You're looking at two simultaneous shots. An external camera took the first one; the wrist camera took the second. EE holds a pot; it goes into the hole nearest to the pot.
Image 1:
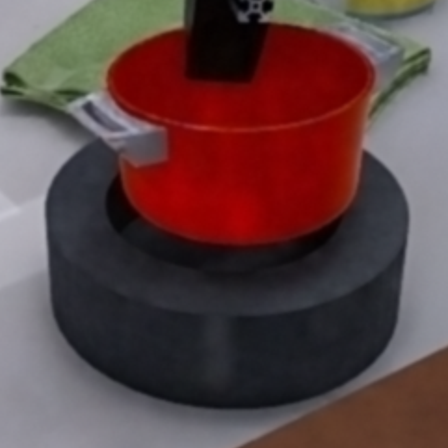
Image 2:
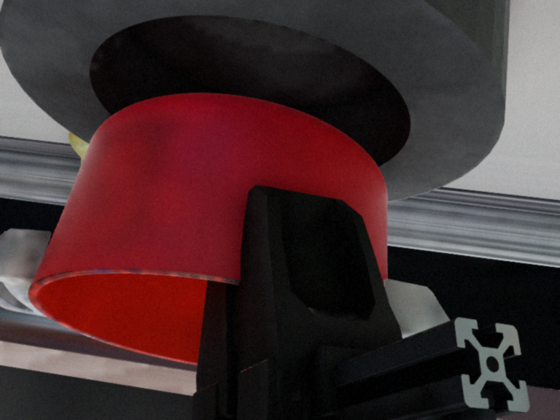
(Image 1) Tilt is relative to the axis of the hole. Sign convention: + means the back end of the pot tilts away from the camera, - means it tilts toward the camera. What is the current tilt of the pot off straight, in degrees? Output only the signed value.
+4

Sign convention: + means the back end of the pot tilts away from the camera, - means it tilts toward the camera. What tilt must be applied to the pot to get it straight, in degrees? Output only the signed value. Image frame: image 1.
-4

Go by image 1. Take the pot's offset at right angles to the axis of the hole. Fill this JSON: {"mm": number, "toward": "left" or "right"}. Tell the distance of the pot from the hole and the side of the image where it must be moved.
{"mm": 5, "toward": "left"}

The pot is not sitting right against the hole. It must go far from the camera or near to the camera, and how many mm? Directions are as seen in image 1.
Far from the camera, by 9 mm.
